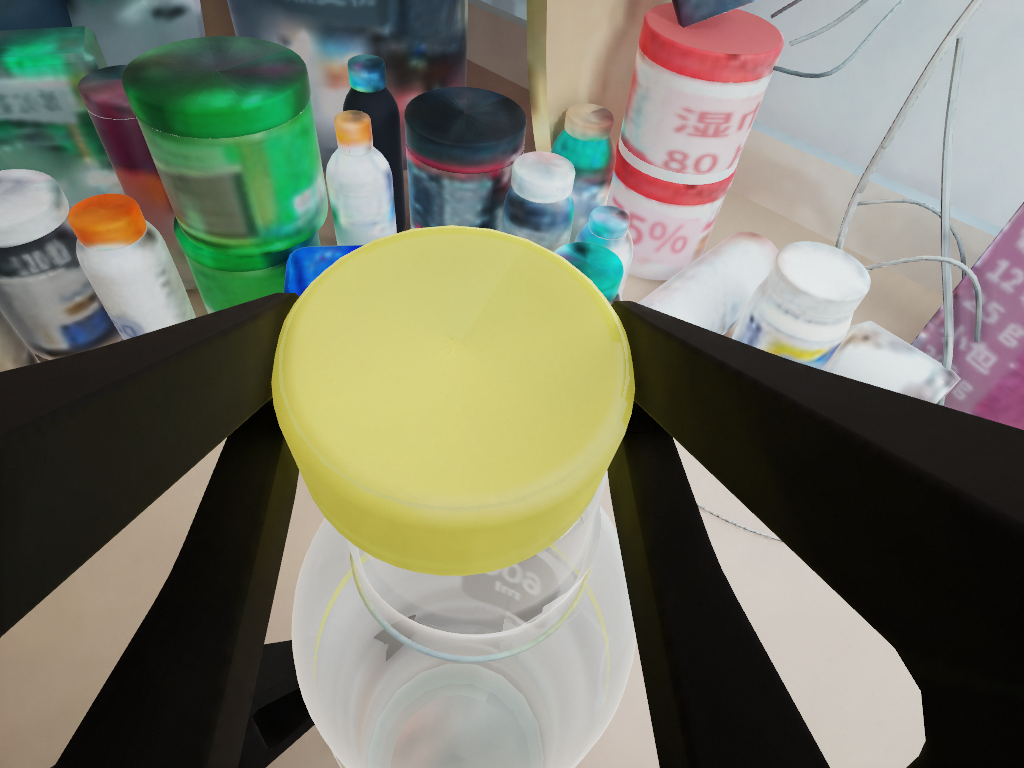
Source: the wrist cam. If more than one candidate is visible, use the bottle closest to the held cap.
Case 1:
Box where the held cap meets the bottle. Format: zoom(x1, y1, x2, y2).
zoom(200, 160, 750, 710)
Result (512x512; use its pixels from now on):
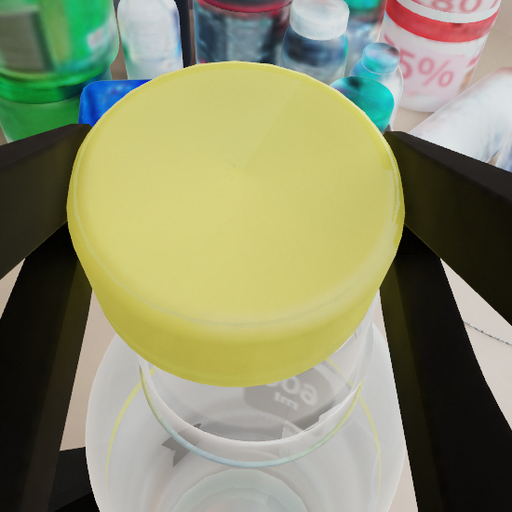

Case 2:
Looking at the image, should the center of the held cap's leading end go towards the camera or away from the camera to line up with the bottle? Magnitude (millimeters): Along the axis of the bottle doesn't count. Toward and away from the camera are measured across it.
0.0 mm

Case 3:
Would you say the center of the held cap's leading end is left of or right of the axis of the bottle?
Left

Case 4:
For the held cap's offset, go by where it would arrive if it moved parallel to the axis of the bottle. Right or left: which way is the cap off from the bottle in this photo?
It's off to the left.

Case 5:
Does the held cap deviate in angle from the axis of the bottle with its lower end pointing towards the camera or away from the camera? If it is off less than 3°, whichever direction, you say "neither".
Away

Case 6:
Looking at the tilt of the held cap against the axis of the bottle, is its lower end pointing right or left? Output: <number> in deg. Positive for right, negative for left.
-1
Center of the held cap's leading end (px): [238, 246]
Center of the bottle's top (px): [260, 264]
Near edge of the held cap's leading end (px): [232, 389]
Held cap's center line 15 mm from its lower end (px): [240, 188]
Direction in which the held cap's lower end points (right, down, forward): [-0.09, 0.55, 0.83]
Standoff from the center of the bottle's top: 4.4 mm
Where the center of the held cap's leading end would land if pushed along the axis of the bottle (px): [238, 263]
